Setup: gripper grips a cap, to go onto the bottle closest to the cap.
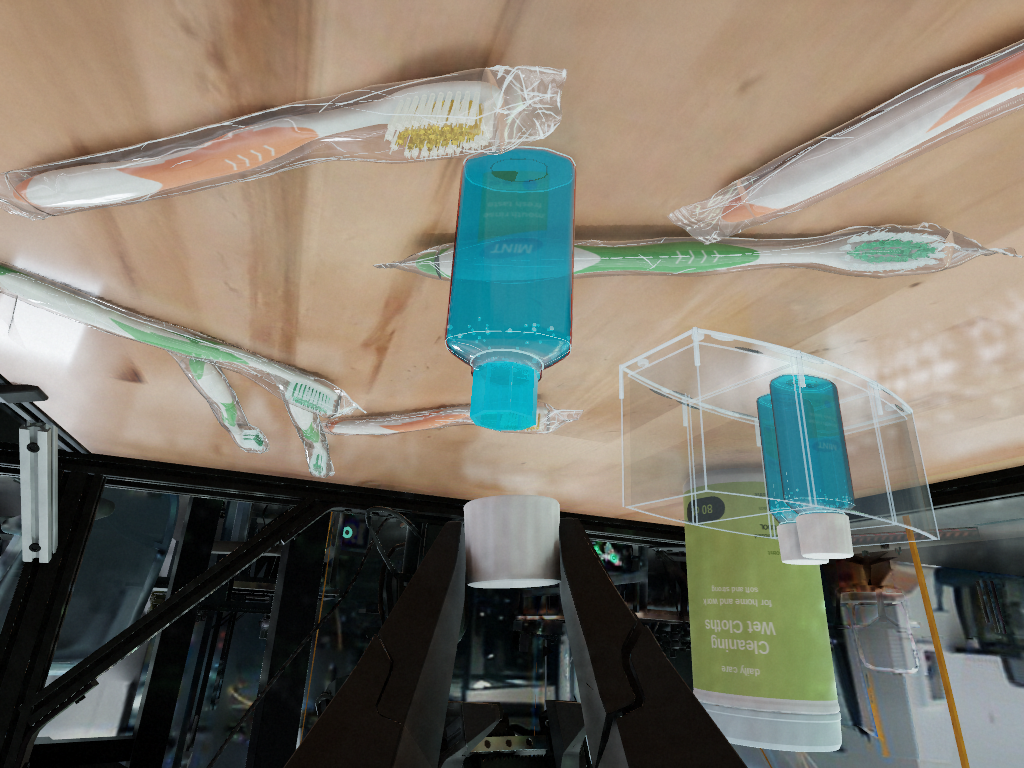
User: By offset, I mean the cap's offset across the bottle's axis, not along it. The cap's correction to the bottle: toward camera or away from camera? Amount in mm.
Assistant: Away from camera, 7.3 mm.
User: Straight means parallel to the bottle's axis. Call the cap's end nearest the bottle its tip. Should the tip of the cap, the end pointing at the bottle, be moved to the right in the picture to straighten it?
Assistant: Yes
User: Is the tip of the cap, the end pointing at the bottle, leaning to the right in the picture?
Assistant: No
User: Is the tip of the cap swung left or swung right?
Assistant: It's swung left.
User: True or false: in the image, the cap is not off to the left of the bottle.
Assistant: True
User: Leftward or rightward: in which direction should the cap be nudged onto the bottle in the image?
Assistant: Leftward
